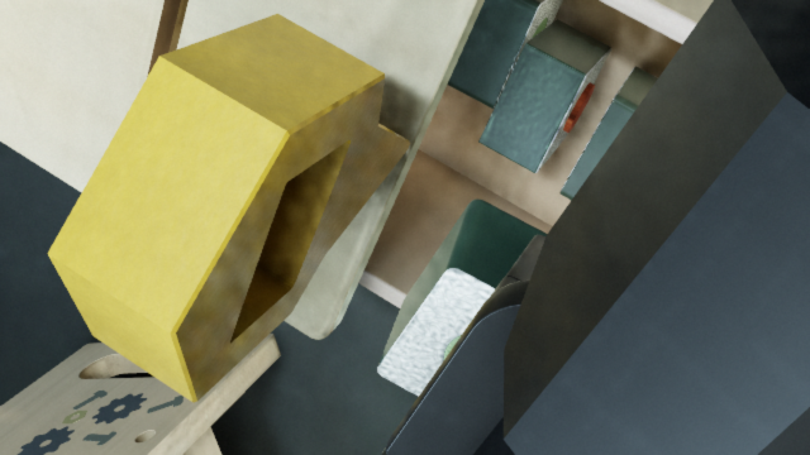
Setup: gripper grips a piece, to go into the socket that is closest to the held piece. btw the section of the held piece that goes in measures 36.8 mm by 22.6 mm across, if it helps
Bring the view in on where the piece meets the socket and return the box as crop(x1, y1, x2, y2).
crop(150, 0, 600, 450)
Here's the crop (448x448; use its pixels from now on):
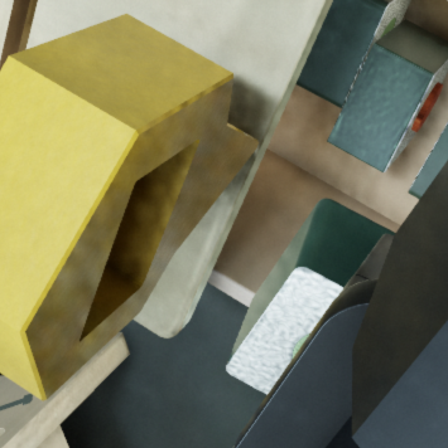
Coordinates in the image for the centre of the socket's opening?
[139, 240]
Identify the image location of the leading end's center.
[270, 283]
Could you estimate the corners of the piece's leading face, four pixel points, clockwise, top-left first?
[320, 192], [295, 263], [222, 371], [250, 299]
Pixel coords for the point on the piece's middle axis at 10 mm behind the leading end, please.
[314, 306]
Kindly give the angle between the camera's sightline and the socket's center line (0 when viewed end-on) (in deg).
75
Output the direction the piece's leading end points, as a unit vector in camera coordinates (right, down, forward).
[-0.89, -0.46, -0.07]
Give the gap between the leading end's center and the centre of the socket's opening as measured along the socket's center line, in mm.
26
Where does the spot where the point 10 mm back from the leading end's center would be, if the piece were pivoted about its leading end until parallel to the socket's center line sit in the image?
[313, 309]
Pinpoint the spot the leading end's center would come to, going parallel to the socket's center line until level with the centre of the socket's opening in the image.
[161, 217]
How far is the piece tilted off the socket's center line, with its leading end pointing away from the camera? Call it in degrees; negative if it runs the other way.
-13
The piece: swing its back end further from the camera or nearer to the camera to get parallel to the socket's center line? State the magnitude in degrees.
13 degrees nearer
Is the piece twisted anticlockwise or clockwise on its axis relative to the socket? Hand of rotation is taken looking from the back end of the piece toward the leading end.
Anticlockwise
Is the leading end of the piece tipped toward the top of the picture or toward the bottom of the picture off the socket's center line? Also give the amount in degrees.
4 degrees down
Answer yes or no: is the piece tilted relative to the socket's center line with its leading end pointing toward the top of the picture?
No
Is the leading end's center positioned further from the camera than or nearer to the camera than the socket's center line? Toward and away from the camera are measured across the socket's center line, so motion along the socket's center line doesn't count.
Further
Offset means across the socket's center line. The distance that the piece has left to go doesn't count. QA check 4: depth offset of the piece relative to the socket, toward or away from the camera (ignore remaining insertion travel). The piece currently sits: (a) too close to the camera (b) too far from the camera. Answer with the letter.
b
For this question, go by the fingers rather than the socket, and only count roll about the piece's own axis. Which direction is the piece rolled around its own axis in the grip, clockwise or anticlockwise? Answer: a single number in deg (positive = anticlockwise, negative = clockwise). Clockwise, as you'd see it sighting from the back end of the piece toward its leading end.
9
